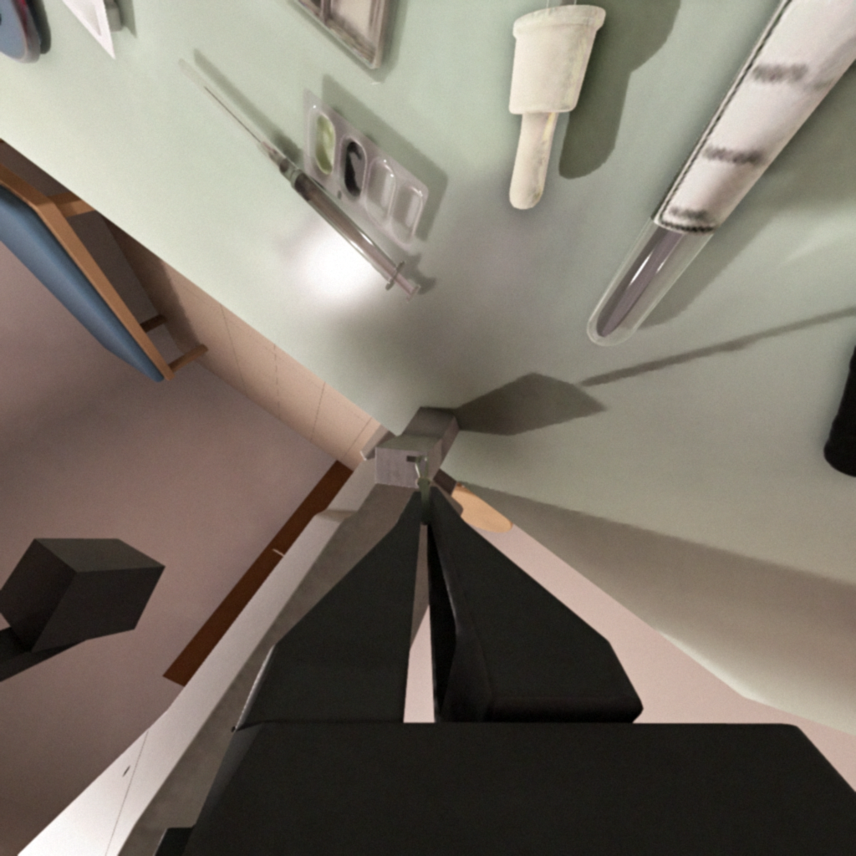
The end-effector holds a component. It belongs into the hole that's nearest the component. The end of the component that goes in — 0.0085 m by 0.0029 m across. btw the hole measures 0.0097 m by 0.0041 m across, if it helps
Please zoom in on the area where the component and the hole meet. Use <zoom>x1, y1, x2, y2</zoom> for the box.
<zoom>380, 410, 480, 510</zoom>
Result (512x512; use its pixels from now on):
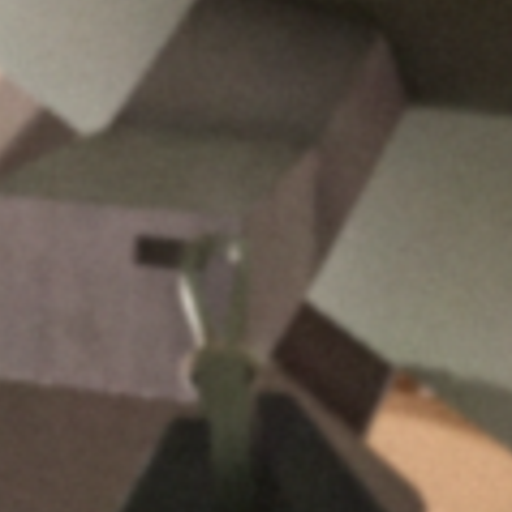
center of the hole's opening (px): (171,253)
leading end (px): (214,243)
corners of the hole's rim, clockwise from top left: (135,234), (208,242), (206,272), (134,265)
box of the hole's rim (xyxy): [134, 234, 208, 272]
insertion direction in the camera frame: [0.22, -0.13, 0.97]
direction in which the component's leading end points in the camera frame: [-0.04, -0.18, 0.98]
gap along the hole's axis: 1.9 mm
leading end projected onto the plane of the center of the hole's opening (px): (218,239)
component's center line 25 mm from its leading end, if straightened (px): (159,298)

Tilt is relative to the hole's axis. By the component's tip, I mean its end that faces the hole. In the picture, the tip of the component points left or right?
left

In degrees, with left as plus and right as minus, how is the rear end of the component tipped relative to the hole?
-15°

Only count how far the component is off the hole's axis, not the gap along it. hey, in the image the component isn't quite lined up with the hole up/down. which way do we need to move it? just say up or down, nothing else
down

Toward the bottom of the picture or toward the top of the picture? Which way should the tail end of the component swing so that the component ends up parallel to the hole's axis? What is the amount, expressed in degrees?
up, 2 degrees

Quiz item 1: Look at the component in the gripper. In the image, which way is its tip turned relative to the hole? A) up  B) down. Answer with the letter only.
A

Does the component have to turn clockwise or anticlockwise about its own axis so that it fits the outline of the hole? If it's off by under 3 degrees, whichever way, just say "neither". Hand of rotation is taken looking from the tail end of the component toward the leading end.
clockwise
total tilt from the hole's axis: 15 degrees
